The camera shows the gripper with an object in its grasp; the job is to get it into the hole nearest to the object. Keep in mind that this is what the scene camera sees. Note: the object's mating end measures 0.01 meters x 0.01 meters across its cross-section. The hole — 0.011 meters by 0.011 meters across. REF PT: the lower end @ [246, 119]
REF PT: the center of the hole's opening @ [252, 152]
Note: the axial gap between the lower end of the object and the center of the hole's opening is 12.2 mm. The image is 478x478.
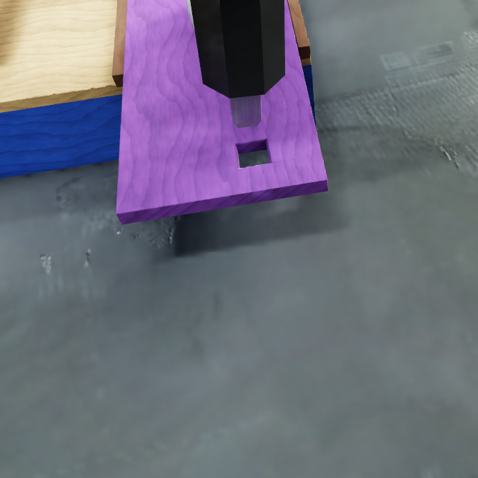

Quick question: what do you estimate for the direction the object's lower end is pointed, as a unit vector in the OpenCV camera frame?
[-0.02, 0.61, 0.79]
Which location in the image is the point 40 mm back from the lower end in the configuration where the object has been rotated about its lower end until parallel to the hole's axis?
[228, 26]
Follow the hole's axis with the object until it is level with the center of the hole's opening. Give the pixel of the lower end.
[251, 143]
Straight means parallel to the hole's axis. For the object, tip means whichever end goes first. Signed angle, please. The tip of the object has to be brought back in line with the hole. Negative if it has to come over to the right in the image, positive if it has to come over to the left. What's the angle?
-5°
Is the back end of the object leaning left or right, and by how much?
Right, 5°
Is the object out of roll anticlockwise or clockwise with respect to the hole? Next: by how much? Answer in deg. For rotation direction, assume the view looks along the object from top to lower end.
Anticlockwise, 1°
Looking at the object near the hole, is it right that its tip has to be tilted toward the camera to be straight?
Yes
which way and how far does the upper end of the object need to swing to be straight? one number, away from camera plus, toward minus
+3°
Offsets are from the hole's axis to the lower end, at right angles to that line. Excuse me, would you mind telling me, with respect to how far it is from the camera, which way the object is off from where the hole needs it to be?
Too far from the camera
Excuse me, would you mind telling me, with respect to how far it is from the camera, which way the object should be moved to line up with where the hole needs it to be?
Nearer the camera
